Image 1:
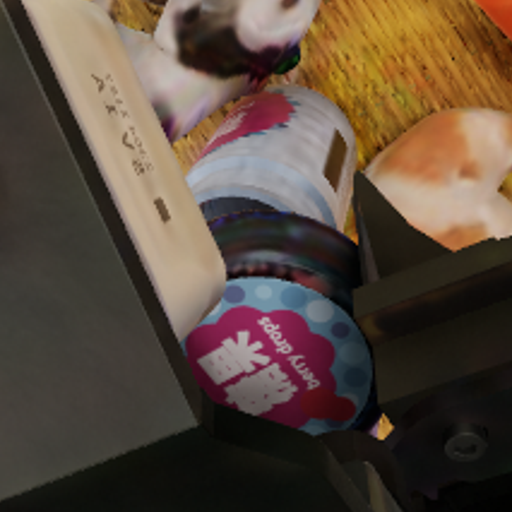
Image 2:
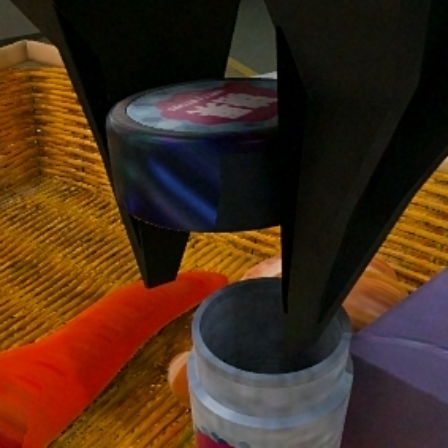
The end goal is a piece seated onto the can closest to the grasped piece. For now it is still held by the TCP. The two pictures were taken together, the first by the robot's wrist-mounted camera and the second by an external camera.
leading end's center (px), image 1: (268, 318)
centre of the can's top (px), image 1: (238, 265)
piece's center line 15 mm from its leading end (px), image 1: (262, 364)
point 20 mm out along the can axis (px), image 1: (220, 308)
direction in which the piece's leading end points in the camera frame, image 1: [0.09, -0.39, 0.92]
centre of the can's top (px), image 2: (270, 323)
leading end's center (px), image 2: (226, 185)
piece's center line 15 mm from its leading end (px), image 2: (224, 114)
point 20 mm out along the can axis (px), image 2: (272, 256)
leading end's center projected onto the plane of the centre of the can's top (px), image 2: (229, 300)
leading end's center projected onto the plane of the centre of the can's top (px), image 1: (291, 245)
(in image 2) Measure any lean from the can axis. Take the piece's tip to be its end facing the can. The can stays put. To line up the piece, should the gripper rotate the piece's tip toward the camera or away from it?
Rotate the tip 6° away from the camera.
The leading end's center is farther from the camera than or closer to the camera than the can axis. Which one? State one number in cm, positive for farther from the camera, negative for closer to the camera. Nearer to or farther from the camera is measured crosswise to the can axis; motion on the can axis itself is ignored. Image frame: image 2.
0.96
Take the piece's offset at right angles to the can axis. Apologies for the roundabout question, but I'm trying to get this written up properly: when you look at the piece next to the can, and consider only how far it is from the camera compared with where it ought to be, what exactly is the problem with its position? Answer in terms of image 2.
It's too far from the camera
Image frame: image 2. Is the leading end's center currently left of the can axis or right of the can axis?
left
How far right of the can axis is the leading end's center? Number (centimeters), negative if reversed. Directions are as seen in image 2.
-1.05
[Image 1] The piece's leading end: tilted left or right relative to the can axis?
left
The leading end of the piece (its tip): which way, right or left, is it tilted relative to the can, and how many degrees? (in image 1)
Left, 6°
